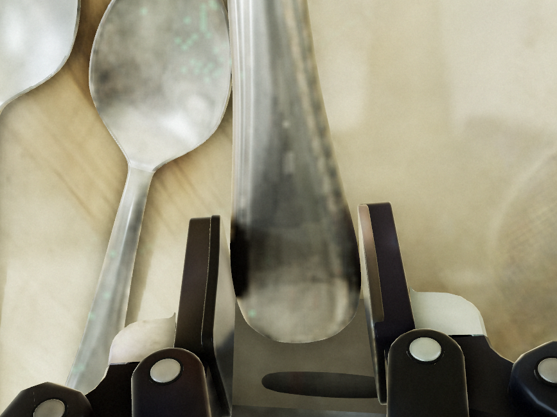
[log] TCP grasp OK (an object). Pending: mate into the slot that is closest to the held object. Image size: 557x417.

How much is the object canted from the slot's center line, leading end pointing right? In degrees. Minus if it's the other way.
8
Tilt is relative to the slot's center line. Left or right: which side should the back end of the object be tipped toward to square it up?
Right
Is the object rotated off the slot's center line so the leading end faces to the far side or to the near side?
far side
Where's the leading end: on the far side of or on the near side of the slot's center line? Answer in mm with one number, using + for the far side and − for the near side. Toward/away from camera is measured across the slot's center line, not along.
-2.5
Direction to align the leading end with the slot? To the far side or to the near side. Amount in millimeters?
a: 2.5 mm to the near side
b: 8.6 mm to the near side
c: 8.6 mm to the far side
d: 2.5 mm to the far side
d
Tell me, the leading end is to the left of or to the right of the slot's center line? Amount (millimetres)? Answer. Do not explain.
6.7 mm left
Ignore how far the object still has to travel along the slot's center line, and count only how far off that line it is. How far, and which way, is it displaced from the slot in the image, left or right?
6.7 mm left
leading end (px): x=302, y=340
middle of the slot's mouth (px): x=328, y=384
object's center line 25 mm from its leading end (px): x=292, y=243
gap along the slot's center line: 12.7 mm
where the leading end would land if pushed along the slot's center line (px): x=299, y=388
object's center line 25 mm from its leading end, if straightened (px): x=309, y=238
